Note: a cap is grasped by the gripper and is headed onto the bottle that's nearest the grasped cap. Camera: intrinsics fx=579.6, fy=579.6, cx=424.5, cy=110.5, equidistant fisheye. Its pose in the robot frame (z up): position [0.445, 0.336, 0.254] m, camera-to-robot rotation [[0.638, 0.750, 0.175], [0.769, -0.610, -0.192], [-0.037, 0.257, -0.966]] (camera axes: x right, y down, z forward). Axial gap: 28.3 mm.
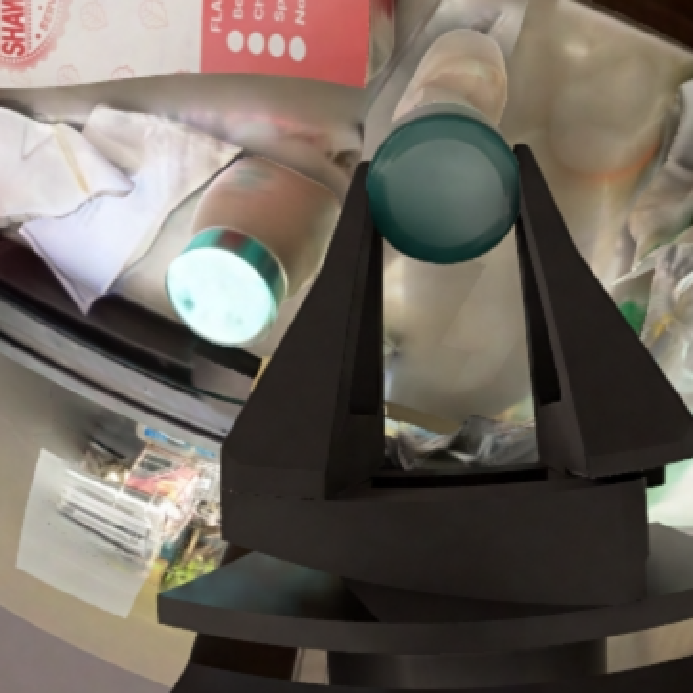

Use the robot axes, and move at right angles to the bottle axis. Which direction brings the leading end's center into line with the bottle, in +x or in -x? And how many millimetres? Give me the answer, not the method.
0.9 mm +x
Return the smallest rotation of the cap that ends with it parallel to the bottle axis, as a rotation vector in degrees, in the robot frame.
[5, 4, 0]
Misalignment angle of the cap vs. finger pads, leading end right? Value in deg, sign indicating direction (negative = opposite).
-0.8
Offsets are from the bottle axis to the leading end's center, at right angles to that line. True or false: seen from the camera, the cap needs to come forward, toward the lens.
False
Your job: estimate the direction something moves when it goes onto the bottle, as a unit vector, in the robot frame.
[0.00, 0.00, -1.00]
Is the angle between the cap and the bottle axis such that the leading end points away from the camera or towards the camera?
away
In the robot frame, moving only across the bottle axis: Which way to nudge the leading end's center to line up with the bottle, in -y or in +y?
-y
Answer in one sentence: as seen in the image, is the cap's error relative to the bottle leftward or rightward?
Its error is rightward.
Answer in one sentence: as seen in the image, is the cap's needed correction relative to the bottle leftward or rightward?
Its needed correction is leftward.
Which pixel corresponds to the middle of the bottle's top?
(436,145)
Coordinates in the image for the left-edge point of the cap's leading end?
(374,166)
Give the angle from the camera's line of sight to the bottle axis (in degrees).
18.4
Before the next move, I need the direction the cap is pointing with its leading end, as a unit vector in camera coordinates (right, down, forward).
[0.02, -0.16, 0.99]
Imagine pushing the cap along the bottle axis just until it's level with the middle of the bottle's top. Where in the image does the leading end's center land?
(444,136)
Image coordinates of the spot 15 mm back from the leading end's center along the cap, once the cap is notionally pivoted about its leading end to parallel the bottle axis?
(442,191)
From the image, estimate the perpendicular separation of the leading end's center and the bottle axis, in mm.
3.8
